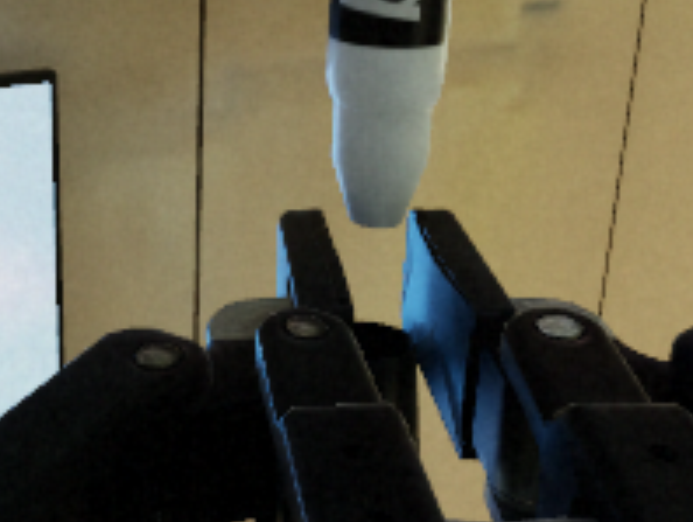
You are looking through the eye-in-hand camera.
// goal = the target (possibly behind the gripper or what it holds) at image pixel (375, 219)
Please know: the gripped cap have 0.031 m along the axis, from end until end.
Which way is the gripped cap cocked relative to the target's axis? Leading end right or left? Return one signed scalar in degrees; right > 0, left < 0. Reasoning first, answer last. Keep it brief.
Leading end at (367,338)
10 mm back along its center line: (364,398)
If it were straight, that would be at (363,395)
The difference has a component of 0.9 px right
At about 6.4 px/mm, that's 0.9 / 6.4 = 0.1 mm
Its tail end leans asin(0.1 / 10) = 1° that way, so its leading end points left
Answer: -1

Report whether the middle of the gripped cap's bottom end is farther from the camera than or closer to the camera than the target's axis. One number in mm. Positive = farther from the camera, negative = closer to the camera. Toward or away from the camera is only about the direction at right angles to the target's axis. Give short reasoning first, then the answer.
Leading end at (367,338), target at (375,219)
Gap along the axis ≈ 19.1 mm
Pushed straight on, it lands at (374,225)
Its miss has a component of 6.0 px closer to the camera
Scale that way ≈ 2.39 px/mm
Offset = 6.0 / 2.39 = 2.5 mm
Answer: -2.5

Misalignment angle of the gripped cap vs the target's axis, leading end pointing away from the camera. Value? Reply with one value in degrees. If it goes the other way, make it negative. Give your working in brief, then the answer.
Leading end at (367,338)
10 mm back along its center line: (364,398)
If it were straight, that would be at (363,395)
The difference has a component of 3.1 px closer to the camera
At about 3.3 px/mm, that's 3.1 / 3.3 = 0.9 mm
Its tail end leans asin(0.9 / 10) = 5° that way, so its leading end points farther from the camera
Answer: 5

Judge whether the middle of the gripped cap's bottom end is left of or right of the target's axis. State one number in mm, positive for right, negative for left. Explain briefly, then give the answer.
Leading end at (367,338), target at (375,219)
Gap along the axis ≈ 19.1 mm
Pushed straight on, it lands at (374,225)
Its miss has a component of 0.1 px left
Scale that way ≈ 6.66 px/mm
Offset = 0.1 / 6.66 = 0.0 mm
Answer: 0.0
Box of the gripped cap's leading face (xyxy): [317, 319, 417, 359]
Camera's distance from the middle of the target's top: 16.2 cm
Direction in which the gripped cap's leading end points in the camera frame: [0.02, -0.98, -0.19]
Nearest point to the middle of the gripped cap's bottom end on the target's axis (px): (367,331)
